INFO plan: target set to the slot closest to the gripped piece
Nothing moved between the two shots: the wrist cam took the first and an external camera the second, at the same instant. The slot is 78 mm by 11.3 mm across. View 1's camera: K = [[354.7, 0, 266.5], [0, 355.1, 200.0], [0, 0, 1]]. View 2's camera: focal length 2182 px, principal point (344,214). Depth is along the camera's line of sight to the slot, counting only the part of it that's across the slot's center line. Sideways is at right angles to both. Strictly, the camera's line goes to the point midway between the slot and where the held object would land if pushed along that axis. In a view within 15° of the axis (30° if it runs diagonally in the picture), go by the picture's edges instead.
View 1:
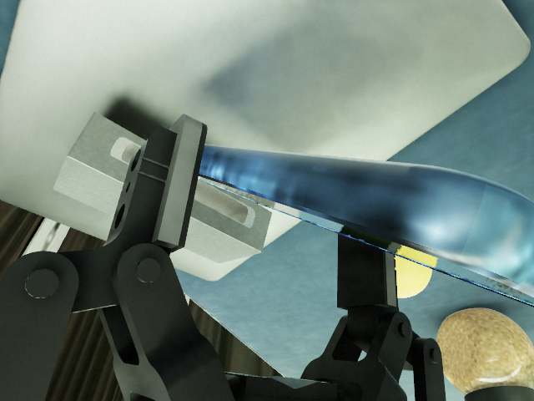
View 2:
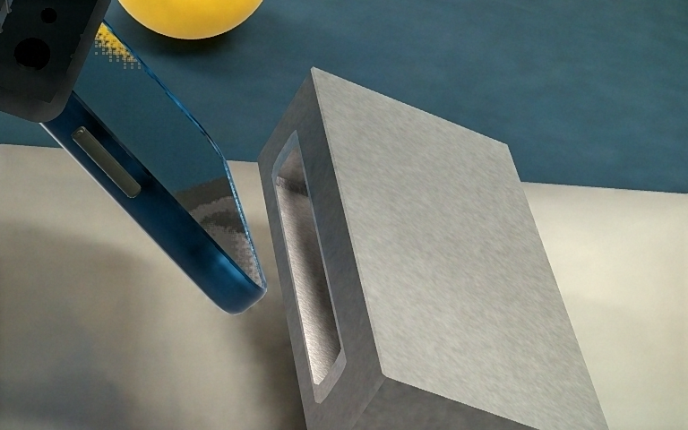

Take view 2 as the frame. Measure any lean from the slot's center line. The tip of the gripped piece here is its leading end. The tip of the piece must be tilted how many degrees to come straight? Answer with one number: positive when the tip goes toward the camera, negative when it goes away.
+9°
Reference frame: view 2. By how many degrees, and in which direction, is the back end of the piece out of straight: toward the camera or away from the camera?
9°, toward the camera
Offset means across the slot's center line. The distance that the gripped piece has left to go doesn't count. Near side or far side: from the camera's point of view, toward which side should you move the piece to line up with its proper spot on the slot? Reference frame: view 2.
Near side
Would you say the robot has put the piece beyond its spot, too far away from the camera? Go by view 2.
Yes
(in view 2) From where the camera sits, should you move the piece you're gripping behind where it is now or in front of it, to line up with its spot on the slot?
In front
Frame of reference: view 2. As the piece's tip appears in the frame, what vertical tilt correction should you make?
Tip tilted up
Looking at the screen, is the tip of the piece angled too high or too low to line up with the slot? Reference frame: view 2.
Too low
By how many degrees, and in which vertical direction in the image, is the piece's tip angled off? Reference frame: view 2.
24° down
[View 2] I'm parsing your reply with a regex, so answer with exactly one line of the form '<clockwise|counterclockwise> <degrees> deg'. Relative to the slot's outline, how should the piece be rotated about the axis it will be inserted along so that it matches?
clockwise 8 deg
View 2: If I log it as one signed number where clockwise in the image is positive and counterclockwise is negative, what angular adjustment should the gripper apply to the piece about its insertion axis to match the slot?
8°
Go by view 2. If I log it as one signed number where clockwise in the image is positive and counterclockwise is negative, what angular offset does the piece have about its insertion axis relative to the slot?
-8°
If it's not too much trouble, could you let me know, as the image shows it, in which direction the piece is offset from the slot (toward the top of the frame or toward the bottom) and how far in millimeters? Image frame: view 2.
Toward the bottom of the frame, 0.7 mm
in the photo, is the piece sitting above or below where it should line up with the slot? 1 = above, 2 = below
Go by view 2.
2
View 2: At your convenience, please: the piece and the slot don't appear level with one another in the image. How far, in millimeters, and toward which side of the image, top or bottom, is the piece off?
Toward the bottom, 0.7 mm
